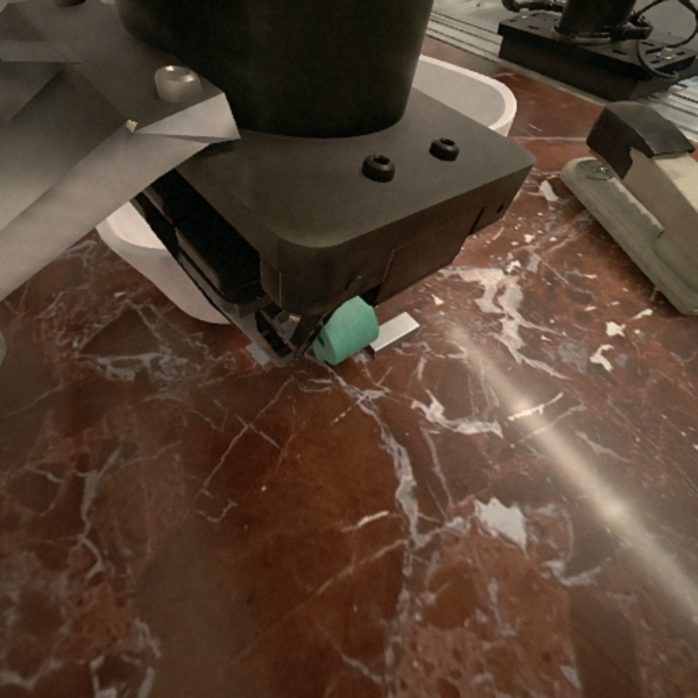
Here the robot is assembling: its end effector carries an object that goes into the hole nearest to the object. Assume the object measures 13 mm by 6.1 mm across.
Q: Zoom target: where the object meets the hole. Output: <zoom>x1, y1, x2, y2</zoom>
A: <zoom>200, 260, 340, 400</zoom>
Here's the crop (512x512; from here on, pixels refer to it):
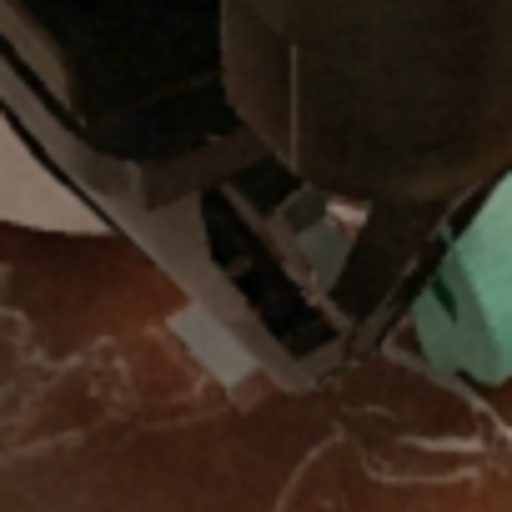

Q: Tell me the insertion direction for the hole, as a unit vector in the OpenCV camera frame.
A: [0.82, -0.49, 0.28]

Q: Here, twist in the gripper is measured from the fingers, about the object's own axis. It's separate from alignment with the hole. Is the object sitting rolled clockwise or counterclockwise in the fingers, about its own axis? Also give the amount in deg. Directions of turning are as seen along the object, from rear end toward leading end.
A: counterclockwise, 7.8°

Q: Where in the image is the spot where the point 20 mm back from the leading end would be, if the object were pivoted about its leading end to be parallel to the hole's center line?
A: (213, 335)

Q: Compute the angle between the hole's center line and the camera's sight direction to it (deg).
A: 77.4°

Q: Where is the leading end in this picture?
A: (356, 257)

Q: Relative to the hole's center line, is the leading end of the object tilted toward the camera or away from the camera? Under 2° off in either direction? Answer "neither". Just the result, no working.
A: away

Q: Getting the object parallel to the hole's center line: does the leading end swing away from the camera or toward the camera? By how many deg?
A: toward, 4.2°

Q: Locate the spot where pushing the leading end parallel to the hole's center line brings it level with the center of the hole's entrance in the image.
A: (398, 233)

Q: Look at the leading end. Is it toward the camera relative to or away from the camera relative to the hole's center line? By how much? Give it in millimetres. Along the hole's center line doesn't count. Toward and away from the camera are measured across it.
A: Can't tell exactly from this view: somewhere between 1 mm away and 14 mm away. I'd look again from closer, or from another side.

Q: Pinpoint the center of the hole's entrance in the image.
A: (423, 267)

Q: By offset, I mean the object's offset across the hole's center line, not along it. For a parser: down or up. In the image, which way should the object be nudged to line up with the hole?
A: down

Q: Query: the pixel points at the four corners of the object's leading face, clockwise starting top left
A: (320, 214), (383, 271), (393, 300), (331, 243)

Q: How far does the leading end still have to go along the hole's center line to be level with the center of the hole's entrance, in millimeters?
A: 6 mm

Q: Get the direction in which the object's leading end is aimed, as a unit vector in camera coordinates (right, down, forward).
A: [0.73, -0.60, 0.33]

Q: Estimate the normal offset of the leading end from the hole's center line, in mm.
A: 6 mm
